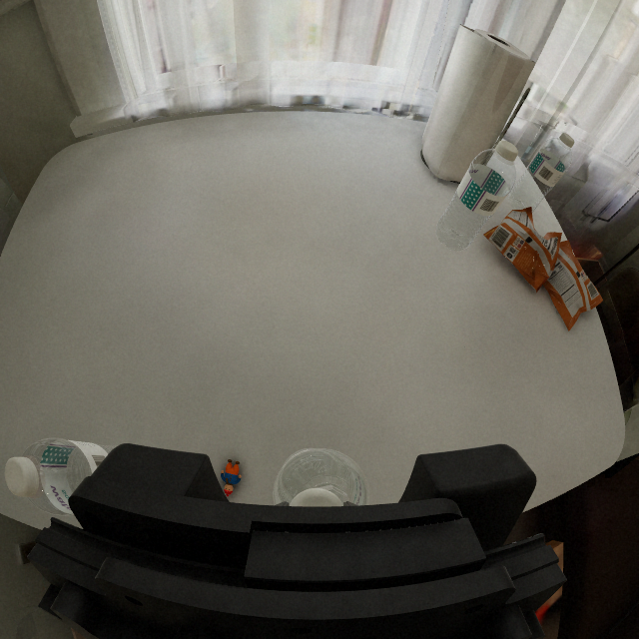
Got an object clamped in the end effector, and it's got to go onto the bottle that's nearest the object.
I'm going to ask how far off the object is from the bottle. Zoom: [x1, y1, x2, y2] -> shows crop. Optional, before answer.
[230, 420, 370, 560]
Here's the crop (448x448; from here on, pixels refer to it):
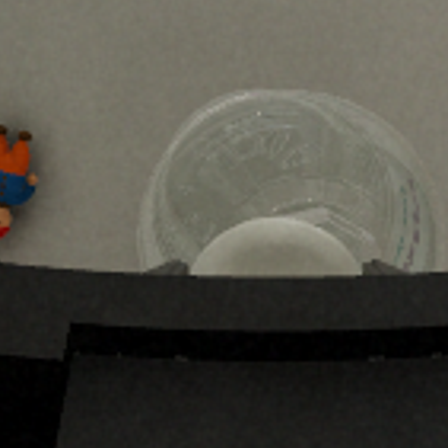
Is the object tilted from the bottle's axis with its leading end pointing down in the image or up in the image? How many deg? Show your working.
Leading end at (275, 301)
10 mm back along its center line: (275, 310)
If it were straight, that would be at (280, 315)
The difference has a component of 5.2 px up in the image
At about 6.19 px/mm, that's 5.2 / 6.19 = 0.8 mm
Its rear end leans asin(0.8 / 10) = 5° that way, so its leading end points down in the image
Final answer: down, 5°
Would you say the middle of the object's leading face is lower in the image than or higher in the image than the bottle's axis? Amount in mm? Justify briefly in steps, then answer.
Leading end at (275, 301), bottle at (317, 279)
Gap along the axis ≈ 4.5 mm
Pushed straight on, it lands at (273, 296)
Its miss has a component of 15.9 px down in the image
Scale that way ≈ 5.71 px/mm
Offset = 15.9 / 5.71 = 2.8 mm
Final answer: lower, 2.8 mm
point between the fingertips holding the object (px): (268, 282)
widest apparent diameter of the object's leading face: 180 px
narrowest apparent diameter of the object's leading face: 167 px
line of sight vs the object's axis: 7°
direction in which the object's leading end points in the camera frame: [-0.01, 0.47, 0.88]
